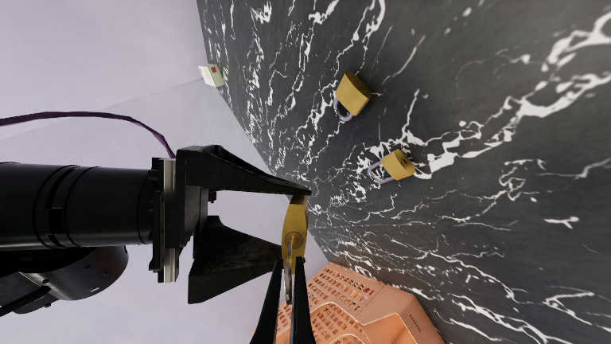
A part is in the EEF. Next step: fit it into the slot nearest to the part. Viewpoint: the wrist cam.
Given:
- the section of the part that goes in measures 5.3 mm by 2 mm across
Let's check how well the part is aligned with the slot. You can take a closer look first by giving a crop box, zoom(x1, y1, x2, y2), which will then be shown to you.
zoom(250, 200, 350, 300)
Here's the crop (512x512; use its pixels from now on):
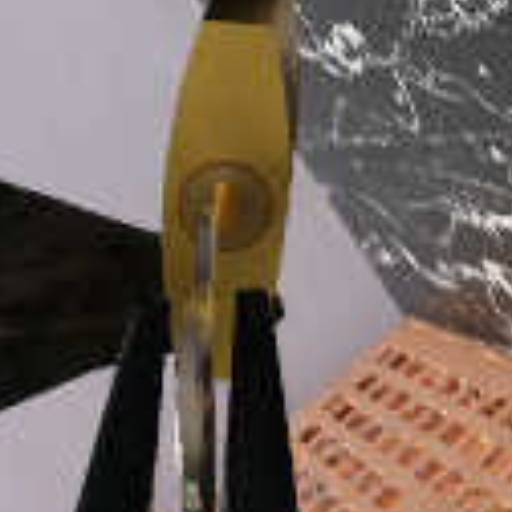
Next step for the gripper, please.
Tilt the part's tail end 6° left and 5° towards the camera, pivoting on its leading end. Twist it 9° clockwise, as seen from its tail end. Shift the part 2 mm right. Then push it straight in.
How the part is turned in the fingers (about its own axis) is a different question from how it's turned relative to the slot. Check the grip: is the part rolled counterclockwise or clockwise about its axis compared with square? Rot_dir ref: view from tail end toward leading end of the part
Counterclockwise
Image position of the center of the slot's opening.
x=224, y=207
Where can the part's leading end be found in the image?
x=208, y=214
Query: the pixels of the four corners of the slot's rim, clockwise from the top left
x=216, y=182, x=235, y=184, x=232, y=231, x=213, y=230
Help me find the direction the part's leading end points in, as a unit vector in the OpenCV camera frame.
[-0.04, -0.24, 0.97]
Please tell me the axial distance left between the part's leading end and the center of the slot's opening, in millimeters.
3 mm
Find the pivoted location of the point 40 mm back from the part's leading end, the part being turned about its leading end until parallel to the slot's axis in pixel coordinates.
x=152, y=436
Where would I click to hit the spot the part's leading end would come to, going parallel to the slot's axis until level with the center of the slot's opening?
x=211, y=203
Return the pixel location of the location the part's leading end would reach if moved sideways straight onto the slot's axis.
x=222, y=218
